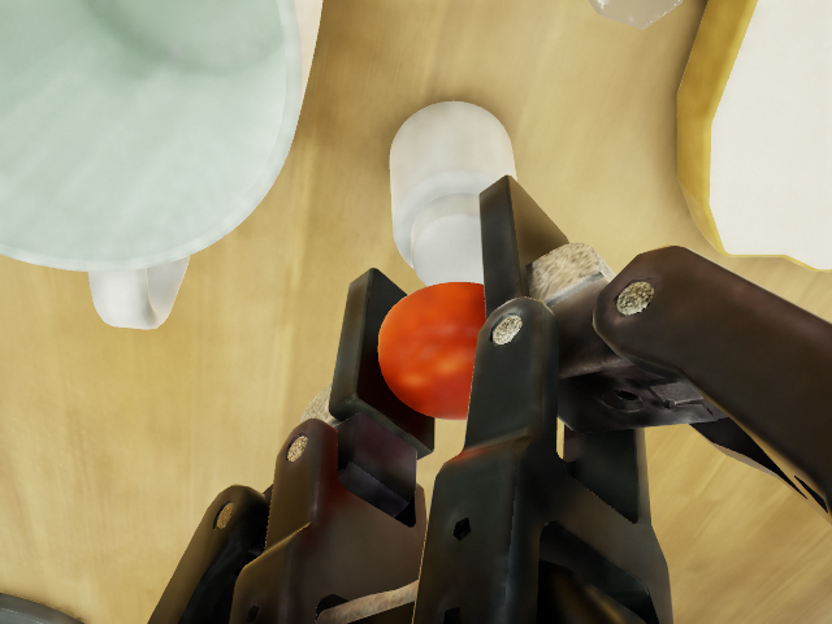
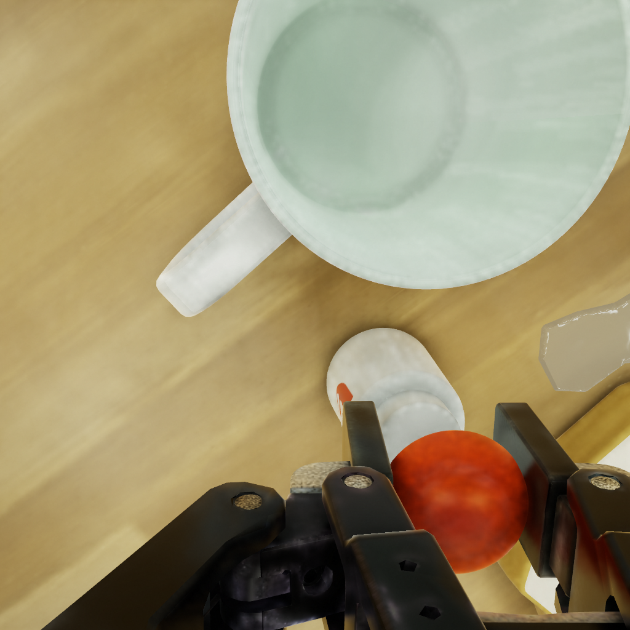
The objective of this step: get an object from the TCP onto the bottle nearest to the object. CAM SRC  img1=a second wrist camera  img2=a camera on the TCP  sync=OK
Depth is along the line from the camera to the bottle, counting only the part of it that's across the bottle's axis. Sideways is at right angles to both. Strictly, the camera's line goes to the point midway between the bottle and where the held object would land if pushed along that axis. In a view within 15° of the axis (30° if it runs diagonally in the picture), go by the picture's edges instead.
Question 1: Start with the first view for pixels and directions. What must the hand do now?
Tilt the object's tail end 3° to the right and 5° toward the viewer, pivoting on its leading end. Shift the object 1.9 mm to the right and 1.0 mm away from the viewer. Then slide it straight on.
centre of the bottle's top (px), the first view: (460, 258)
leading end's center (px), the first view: (458, 340)
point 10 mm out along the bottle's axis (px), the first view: (463, 284)
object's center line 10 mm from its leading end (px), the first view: (459, 380)
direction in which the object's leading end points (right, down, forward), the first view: [0.03, -0.69, 0.73]
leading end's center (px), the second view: (450, 494)
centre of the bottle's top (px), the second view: (419, 445)
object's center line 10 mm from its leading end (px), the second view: (460, 521)
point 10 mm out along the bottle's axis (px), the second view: (430, 462)
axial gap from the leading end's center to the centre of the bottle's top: 29.0 mm
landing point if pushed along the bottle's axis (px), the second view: (416, 438)
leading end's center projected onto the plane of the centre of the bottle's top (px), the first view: (451, 255)
